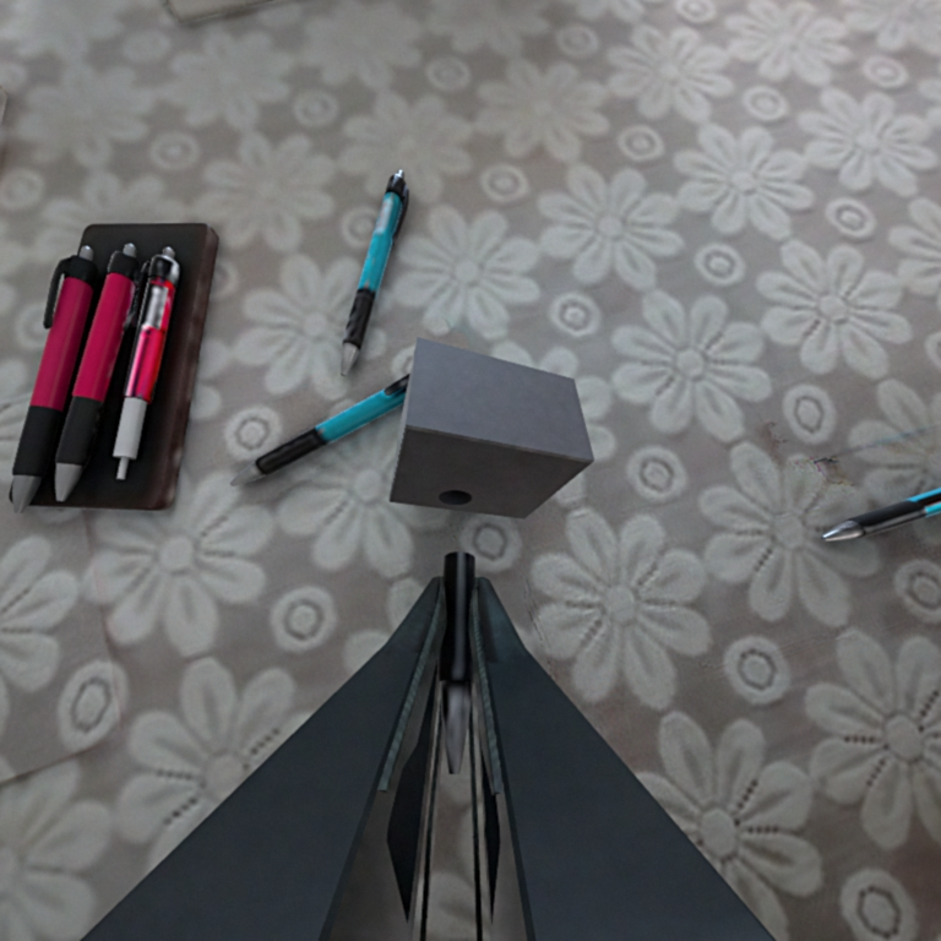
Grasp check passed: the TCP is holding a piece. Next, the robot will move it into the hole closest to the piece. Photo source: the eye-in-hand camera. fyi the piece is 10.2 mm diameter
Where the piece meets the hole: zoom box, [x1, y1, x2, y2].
[330, 450, 640, 760]
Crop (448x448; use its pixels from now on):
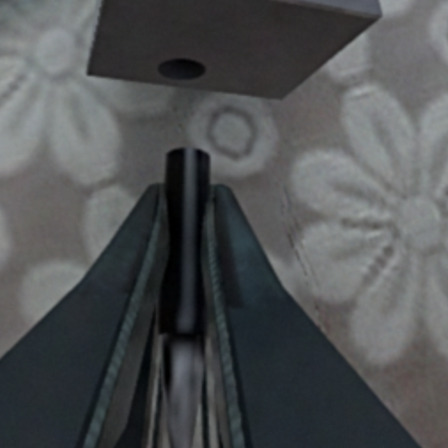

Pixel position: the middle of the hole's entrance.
x=181, y=69

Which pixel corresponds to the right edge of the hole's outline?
x=206, y=70

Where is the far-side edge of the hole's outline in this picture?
x=181, y=80

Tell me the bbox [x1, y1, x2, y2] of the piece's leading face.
[164, 147, 210, 167]

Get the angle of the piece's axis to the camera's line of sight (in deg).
66 deg

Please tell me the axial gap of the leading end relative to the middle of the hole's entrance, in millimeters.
18.7 mm

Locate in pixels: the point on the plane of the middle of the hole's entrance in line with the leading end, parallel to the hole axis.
x=188, y=80

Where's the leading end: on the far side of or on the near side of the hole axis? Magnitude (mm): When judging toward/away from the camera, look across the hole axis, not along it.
Far side, 5.5 mm

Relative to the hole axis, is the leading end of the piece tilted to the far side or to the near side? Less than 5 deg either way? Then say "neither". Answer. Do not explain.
Far side

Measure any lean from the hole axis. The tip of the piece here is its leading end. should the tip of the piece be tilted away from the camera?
no
